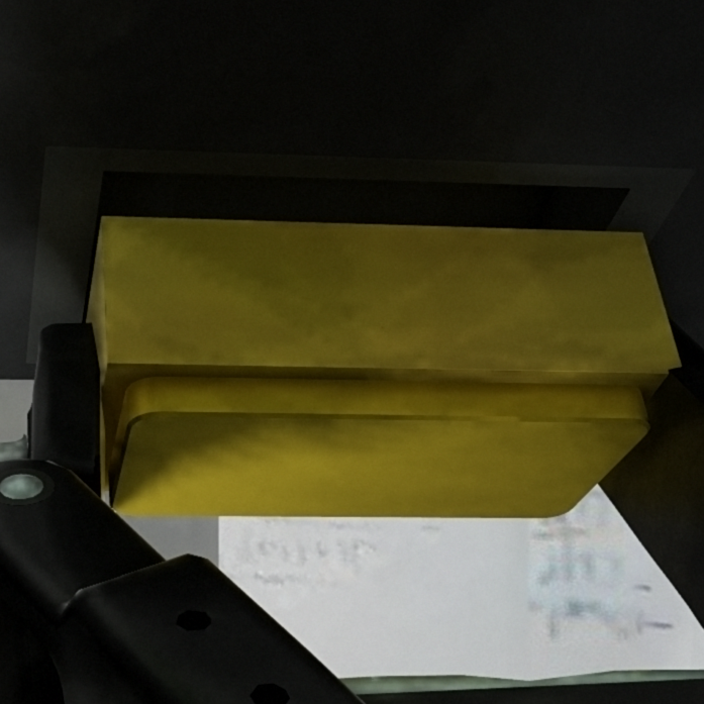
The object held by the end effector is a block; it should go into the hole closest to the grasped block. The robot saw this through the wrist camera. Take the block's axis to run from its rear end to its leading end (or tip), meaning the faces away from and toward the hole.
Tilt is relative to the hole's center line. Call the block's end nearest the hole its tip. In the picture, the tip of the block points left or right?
right

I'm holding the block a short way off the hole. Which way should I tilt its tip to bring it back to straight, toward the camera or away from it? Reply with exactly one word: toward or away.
away

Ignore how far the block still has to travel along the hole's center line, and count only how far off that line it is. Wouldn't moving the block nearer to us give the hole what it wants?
No

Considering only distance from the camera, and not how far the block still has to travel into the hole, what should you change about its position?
Move it farther from the camera
